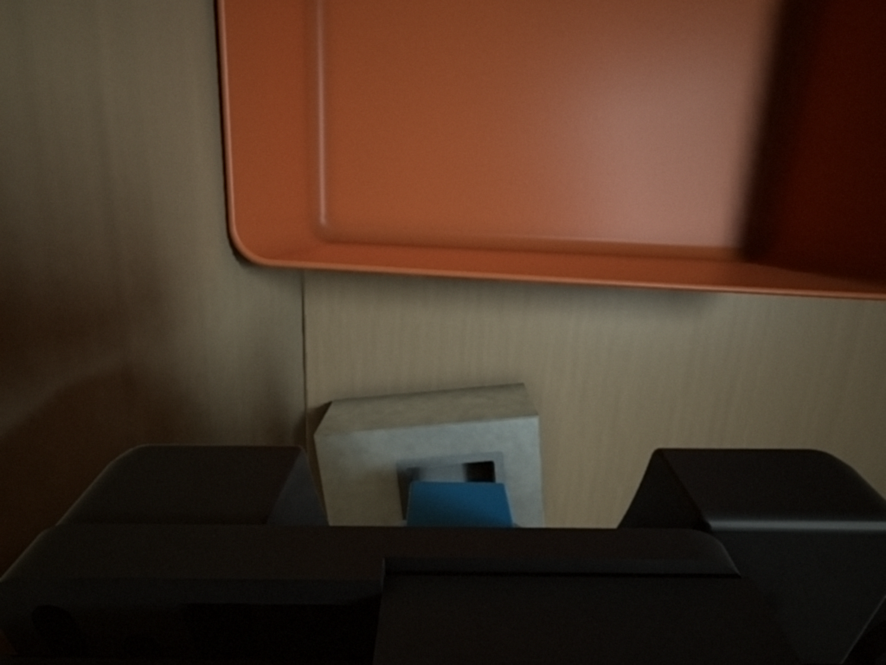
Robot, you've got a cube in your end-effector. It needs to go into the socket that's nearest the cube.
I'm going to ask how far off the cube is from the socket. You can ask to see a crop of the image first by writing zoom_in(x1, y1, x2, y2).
zoom_in(320, 350, 590, 620)
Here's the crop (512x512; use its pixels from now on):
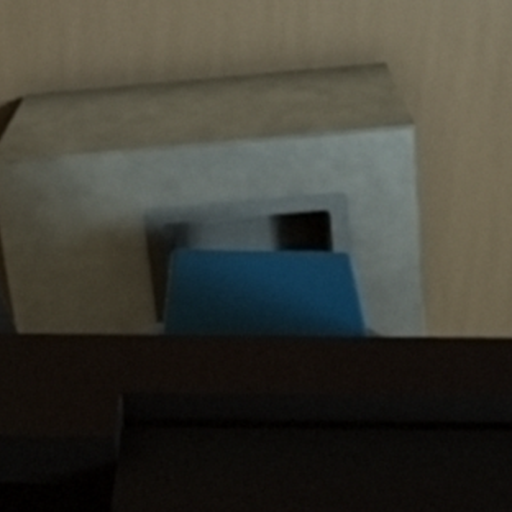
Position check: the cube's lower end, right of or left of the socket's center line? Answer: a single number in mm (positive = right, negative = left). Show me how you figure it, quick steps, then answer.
Leading end at (259,325), socket at (253,290)
Gap along the axis ≈ 24.4 mm
Pushed straight in, it lands at (255,248)
Its miss has a component of 3.9 px right
Scale that way ≈ 5.09 px/mm
Offset = 3.9 / 5.09 = 0.8 mm
Answer: 0.8
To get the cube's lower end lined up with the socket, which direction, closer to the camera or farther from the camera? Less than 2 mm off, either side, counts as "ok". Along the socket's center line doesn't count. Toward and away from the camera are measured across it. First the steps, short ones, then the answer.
Leading end at (259,325), socket at (253,290)
Gap along the axis ≈ 24.4 mm
Pushed straight in, it lands at (255,248)
Its miss has a component of 41.6 px closer to the camera
Scale that way ≈ 4.54 px/mm
Offset = 41.6 / 4.54 = 9.2 mm
Answer: farther
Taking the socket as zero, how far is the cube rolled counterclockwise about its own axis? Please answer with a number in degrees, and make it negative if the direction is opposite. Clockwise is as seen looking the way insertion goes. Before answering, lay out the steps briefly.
Across its leading end, its midline runs from (171,323) to (346,326)
Matched to the socket, that would run from (172,332) to (346,318)
So it's rolled about 7° clockwise
Answer: -7
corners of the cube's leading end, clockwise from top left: (171,246), (351,249), (342,400), (171,397)
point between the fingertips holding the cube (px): (253,346)
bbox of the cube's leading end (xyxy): [171, 246, 351, 400]
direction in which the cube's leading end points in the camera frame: [0.00, -0.25, 0.97]
